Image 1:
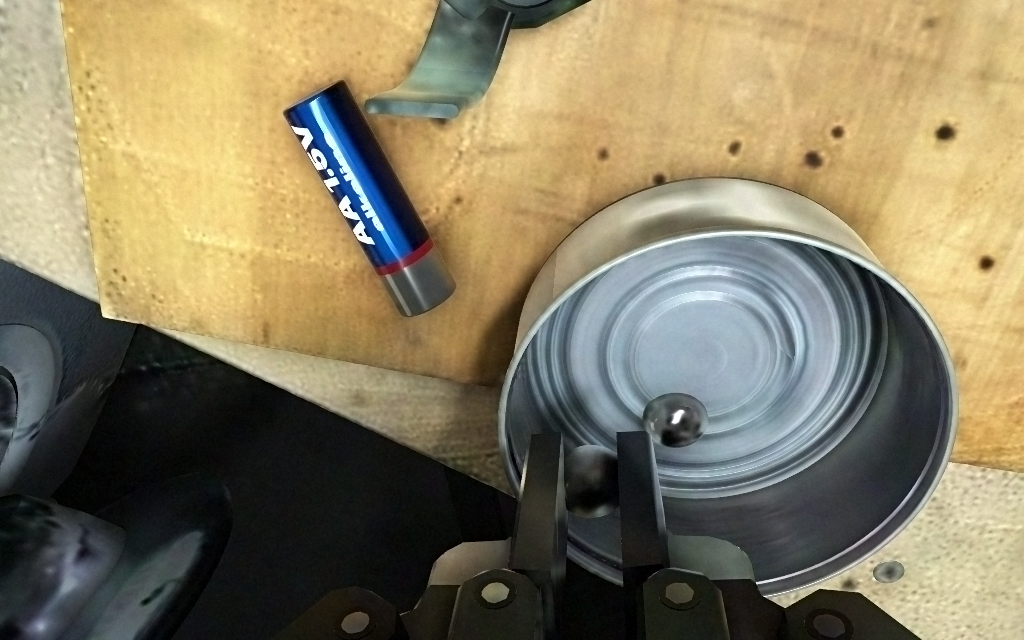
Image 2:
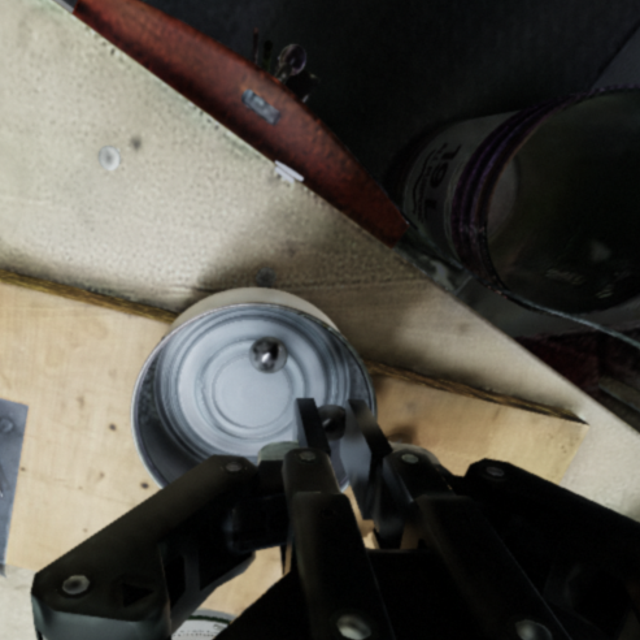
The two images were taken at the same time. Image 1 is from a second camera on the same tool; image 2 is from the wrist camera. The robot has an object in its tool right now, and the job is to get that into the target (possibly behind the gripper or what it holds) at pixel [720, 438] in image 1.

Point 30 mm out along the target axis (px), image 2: (253,469)
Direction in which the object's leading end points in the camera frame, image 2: [0.03, -0.58, 0.81]
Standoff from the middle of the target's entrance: 5.6 mm
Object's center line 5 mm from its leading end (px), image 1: (590,490)
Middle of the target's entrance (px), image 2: (252,425)
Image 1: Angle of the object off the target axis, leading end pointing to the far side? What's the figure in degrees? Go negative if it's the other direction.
+11
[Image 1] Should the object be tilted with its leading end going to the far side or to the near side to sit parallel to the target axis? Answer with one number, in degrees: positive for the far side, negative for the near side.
-11
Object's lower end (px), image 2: (328,421)
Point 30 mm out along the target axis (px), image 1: (746,546)
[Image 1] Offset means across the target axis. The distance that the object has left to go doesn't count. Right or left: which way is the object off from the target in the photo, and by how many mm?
Left, 25.3 mm
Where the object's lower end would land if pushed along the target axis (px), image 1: (590,461)
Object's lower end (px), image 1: (590,478)
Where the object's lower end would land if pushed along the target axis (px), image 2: (325,414)
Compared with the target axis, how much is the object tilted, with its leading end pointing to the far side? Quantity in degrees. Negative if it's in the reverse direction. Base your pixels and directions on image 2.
-11
